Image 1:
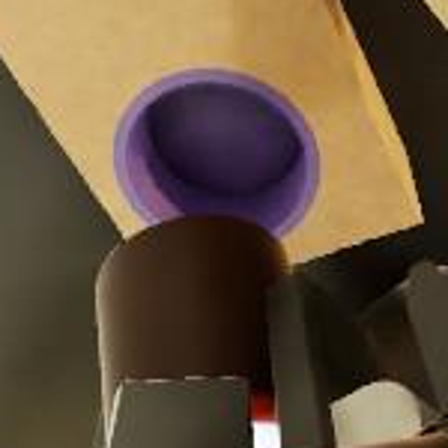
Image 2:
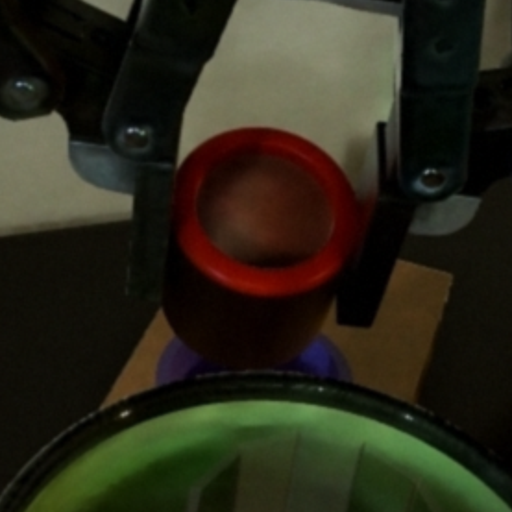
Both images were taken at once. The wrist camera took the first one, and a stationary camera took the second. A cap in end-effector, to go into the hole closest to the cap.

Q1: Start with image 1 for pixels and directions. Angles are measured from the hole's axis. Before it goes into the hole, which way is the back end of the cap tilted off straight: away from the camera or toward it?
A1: The back end is tilted 7° away from the camera.
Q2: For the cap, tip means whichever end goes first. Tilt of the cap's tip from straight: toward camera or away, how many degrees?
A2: Toward, 7°
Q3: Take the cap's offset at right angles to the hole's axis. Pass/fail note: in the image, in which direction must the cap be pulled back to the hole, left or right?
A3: Left
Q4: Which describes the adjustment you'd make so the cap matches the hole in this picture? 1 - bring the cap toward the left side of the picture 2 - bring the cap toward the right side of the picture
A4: 1
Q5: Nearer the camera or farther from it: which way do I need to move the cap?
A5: Nearer the camera.
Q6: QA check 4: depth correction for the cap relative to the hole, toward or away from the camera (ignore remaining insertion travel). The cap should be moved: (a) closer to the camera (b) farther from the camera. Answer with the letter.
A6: a
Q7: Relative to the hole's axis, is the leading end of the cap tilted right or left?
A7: Left
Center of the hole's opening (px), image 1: [214, 168]
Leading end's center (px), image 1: [194, 283]
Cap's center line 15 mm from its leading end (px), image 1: [206, 346]
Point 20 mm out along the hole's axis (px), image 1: [201, 214]
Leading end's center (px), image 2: [244, 291]
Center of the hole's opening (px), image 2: [254, 378]
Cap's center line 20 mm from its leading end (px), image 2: [257, 246]
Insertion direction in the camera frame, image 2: [-0.09, 0.68, 0.73]
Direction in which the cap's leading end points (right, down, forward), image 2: [-0.15, 0.38, 0.91]
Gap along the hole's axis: 33 mm
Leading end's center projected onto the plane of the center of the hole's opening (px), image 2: [234, 393]
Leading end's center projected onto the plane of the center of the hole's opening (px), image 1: [216, 195]
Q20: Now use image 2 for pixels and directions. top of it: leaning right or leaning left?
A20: right
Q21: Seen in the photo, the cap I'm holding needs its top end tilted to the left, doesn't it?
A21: Yes
